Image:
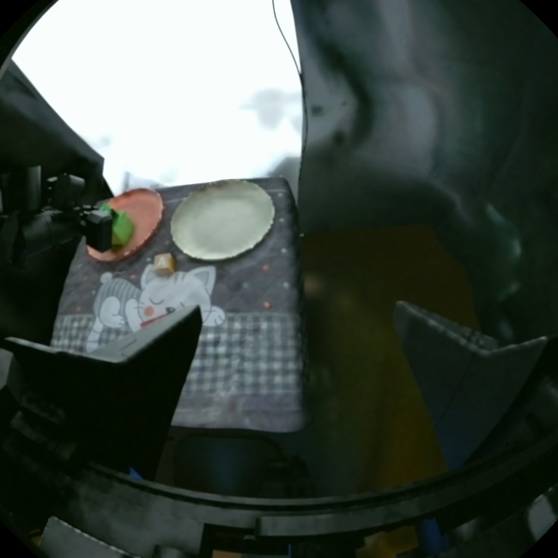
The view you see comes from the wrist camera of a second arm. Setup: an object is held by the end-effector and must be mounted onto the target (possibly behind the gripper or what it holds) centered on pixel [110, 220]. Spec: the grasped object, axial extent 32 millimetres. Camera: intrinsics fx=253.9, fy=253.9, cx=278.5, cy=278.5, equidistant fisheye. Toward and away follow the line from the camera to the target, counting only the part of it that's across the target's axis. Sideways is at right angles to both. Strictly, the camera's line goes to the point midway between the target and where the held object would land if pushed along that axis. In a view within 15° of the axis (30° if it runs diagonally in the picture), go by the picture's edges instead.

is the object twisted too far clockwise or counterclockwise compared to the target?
clockwise
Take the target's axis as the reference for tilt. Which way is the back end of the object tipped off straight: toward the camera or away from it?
The back end is tipped toward the camera.
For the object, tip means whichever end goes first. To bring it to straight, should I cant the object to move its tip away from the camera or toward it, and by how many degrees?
Tip toward the camera, 9°
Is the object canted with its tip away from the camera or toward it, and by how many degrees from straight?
Tip away from the camera, 9°
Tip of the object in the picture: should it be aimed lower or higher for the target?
lower
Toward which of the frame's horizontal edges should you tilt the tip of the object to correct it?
Toward the bottom edge
